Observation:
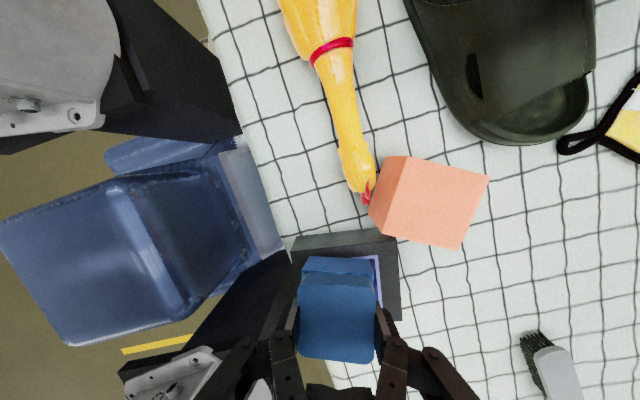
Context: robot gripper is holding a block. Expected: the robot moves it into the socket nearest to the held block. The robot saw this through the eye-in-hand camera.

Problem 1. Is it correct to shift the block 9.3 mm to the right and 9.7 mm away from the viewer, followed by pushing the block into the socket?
No. Swing the block's rear end 4 degrees to the right and 10 degrees away from the viewer, pivoting on its leading end. Twist it 8 degrees anticlockwise, as seen from its rear end. Then make that move, and guide it straight in.

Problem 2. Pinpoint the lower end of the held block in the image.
[338, 286]

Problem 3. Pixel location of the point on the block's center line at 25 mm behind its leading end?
[337, 299]

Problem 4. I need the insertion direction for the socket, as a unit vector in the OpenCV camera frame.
[0.05, -0.20, 0.98]

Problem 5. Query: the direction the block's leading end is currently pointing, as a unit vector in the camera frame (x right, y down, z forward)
[0.14, -0.04, 0.99]

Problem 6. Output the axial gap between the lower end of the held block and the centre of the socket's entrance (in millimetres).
9.6

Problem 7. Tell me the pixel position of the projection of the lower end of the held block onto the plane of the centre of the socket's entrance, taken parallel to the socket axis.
[337, 281]

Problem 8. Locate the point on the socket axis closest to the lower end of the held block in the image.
[348, 294]
